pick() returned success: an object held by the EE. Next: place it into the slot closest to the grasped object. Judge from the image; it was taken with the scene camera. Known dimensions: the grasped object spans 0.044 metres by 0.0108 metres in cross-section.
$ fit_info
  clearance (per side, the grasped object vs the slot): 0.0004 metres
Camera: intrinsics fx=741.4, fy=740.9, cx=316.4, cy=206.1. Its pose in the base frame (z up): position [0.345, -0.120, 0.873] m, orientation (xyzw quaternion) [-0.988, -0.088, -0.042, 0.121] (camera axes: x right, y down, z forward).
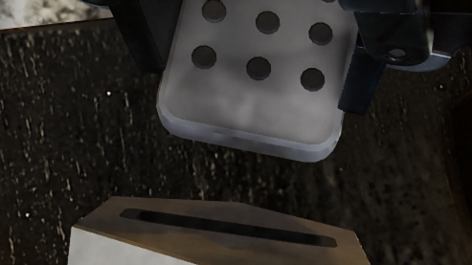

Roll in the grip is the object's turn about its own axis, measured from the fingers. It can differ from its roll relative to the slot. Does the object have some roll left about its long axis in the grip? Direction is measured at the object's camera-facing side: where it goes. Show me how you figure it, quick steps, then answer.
Across its leading end, its midline runs from (163, 130) to (322, 162)
Square in the fingers, that would run from (164, 132) to (323, 160)
So it's rolled about 4° right
Final answer: No

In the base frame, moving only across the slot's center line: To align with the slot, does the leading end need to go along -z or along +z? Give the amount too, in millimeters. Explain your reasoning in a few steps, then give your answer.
Move right ≈ -0.4 mm, along [1.00, 0.05, -0.04]
Move farther from the camera ≈ 1.9 mm, along [-0.05, 0.40, -0.92]
z: -0.4 × -0.04 + 1.9 × -0.92 = -1.7 mm
Final answer: -z, 1.7 mm

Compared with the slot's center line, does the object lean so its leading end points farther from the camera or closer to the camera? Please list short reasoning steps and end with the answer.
If it were straight, the object would be seen about 84° from end-on
It's seen about 107° from end-on
Its back end leans 107 - 84 = 23° farther from the camera, so its leading end points closer to the camera
Final answer: Closer

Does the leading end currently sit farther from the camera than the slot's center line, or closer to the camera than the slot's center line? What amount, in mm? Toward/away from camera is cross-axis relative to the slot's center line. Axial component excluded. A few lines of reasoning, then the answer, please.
Leading end at (243, 146), slot at (230, 227)
Gap along the axis ≈ 20.4 mm
Pushed straight in, it lands at (232, 229)
Its miss has a component of 1.6 px closer to the camera
Scale that way ≈ 0.86 px/mm
Offset = 1.6 / 0.86 = 1.9 mm
Final answer: Closer, 1.9 mm

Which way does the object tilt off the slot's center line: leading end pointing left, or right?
Left

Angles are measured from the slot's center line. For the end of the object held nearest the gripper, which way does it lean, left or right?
right

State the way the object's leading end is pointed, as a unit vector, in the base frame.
[0.00, -1.00, -0.02]

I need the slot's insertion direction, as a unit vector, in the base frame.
[0.04, -0.92, -0.40]

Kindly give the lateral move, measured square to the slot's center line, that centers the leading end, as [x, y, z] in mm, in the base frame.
[-0.5, 0.7, -1.7]
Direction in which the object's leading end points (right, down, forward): [-0.16, 0.96, -0.23]
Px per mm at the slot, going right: 4.1
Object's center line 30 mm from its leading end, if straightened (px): (262, 18)
